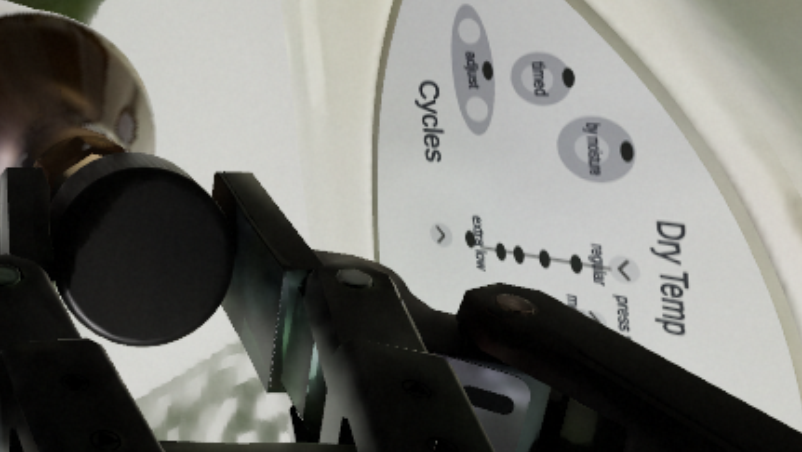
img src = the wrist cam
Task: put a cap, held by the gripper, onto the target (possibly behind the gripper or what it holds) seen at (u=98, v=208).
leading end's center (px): (129, 236)
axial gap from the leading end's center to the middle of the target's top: 17.9 mm
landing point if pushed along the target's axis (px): (98, 207)
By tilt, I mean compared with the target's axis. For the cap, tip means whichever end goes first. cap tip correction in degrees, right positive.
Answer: -10
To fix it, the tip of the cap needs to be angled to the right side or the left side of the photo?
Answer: It needs to be angled to the left side.
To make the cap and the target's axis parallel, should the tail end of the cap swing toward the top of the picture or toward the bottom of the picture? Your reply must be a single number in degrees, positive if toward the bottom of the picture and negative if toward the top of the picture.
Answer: +4
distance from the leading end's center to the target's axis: 0.1 mm
